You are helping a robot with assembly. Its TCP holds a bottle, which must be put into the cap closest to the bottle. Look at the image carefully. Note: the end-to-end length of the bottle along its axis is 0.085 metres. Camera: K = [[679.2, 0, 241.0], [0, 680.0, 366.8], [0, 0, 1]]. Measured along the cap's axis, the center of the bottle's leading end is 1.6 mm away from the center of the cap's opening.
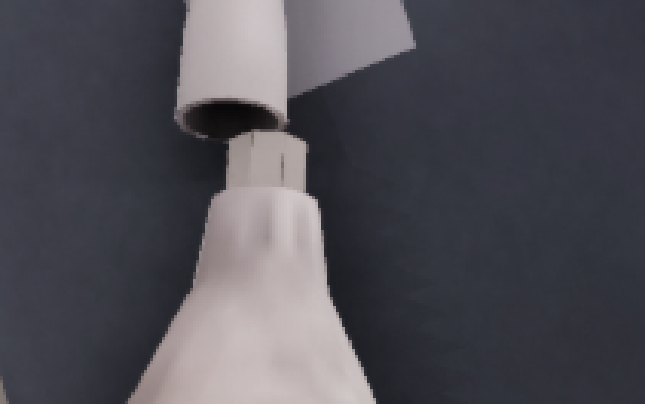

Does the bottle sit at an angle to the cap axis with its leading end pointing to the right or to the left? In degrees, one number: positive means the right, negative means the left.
0.6

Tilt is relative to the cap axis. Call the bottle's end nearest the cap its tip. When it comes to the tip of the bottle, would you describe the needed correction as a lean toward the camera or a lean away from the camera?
Toward

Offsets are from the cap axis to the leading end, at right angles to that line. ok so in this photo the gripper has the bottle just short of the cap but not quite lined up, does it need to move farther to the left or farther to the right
farther to the left

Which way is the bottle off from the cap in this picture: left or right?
right

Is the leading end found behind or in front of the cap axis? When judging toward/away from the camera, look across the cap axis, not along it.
Behind

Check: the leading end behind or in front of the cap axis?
Behind

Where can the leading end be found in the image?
[267, 147]

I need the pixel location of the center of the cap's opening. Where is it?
[231, 122]

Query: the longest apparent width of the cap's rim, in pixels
95

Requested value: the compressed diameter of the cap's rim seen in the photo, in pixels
38

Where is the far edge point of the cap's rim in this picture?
[231, 140]

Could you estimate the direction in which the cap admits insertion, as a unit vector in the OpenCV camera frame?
[0.04, -1.00, 0.04]

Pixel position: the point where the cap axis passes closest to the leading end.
[230, 133]

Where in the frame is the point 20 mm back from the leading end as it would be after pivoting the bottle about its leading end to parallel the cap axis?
[262, 282]

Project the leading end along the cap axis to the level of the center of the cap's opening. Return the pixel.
[268, 137]

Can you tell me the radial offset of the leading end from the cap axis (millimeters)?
7
